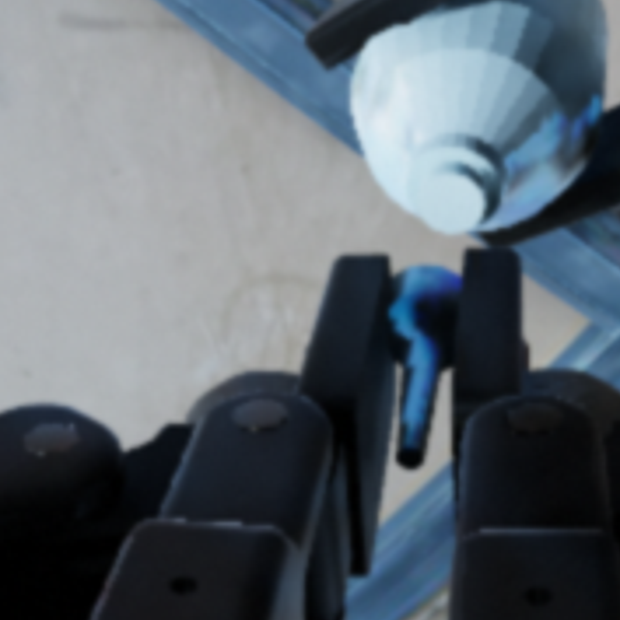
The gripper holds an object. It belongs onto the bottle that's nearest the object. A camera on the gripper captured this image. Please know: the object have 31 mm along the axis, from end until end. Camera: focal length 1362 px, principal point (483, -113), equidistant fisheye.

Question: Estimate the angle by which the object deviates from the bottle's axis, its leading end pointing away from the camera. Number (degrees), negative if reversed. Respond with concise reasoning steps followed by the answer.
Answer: Leading end at (428, 311)
30 mm back along its center line: (407, 447)
If it were straight, that would be at (398, 455)
The difference has a component of 9.9 px closer to the camera
At about 7.47 px/mm, that's 9.9 / 7.47 = 1.3 mm
Its rear end leans asin(1.3 / 30) = 2° that way, so its leading end points farther from the camera
Answer: +2
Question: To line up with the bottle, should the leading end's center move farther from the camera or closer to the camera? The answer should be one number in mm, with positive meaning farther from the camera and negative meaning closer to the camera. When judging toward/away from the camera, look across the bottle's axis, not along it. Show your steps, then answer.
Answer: Leading end at (428, 311), bottle at (450, 204)
Gap along the axis ≈ 16.5 mm
Pushed straight on, it lands at (441, 248)
Its miss has a component of 45.6 px farther from the camera
Scale that way ≈ 6.6 px/mm
Offset = 45.6 / 6.6 = 6.9 mm
Answer: -6.9
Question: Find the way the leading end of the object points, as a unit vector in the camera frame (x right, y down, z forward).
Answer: [0.04, -0.19, 0.98]
